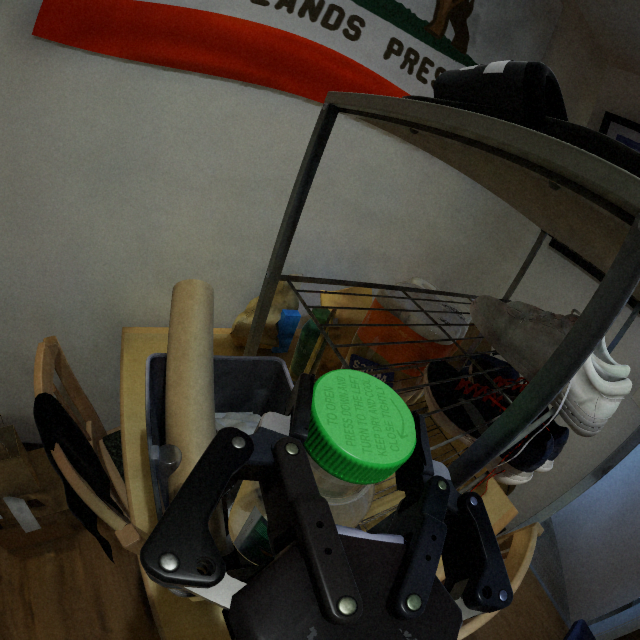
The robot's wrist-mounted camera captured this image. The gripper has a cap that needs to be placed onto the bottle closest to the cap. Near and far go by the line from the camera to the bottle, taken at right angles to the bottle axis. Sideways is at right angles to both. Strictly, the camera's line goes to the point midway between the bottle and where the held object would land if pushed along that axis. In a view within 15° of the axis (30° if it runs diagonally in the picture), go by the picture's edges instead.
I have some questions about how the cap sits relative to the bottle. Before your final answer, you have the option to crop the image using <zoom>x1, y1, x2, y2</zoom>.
<zoom>260, 320, 440, 500</zoom>
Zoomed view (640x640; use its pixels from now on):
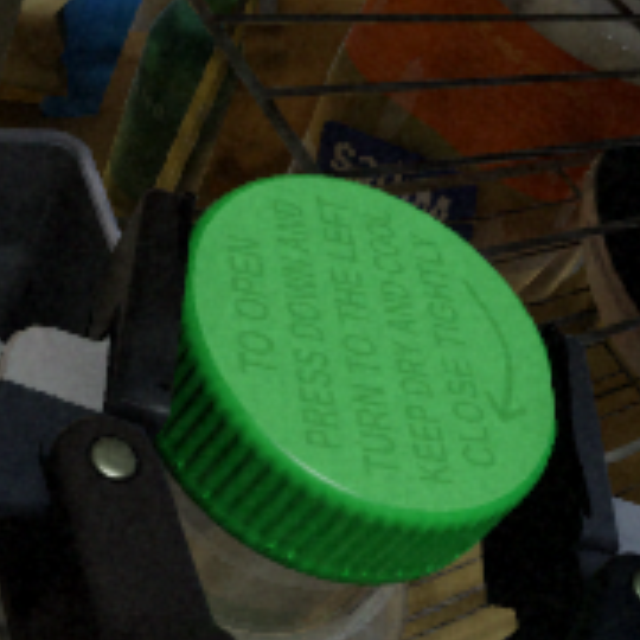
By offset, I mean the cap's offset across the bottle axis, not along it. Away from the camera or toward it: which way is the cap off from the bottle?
away
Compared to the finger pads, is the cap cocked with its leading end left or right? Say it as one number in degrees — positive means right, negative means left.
0
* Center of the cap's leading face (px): (325, 398)
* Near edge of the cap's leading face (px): (224, 534)
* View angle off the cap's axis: 45°
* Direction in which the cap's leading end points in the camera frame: [-0.40, 0.75, 0.52]
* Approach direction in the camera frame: [-0.34, 0.79, 0.51]
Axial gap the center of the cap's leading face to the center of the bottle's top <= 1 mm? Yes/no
No
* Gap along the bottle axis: 8.3 mm
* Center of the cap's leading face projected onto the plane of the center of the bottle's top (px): (302, 430)
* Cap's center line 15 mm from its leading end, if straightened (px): (371, 334)
